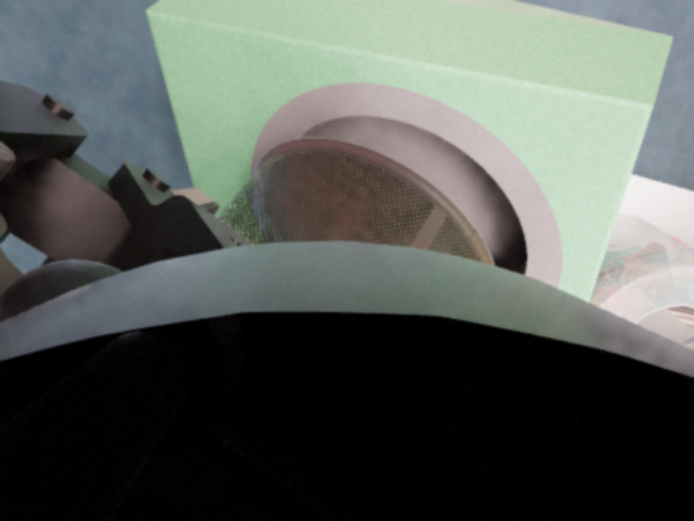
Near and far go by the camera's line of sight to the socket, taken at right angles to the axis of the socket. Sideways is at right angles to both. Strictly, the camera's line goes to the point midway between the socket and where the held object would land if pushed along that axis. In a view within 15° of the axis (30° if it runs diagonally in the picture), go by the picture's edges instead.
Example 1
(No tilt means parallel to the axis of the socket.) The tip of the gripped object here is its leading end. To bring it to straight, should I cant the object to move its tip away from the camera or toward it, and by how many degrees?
Tip away from the camera, 7°

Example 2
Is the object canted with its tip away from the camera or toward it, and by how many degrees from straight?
Tip toward the camera, 7°

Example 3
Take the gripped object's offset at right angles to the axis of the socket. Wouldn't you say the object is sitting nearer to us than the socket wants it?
Yes

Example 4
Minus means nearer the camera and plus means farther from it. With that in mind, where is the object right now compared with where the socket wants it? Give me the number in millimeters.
-3.7 mm

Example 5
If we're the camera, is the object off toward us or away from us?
toward us

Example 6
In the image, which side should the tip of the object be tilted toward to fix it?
Left

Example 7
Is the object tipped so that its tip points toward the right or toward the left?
Its tip points toward the right.

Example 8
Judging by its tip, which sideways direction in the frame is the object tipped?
Right

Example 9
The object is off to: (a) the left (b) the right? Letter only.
a

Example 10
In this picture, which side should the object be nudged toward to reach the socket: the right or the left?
It should be nudged toward the right.

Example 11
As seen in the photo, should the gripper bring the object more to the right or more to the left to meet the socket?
It should bring it more to the right.
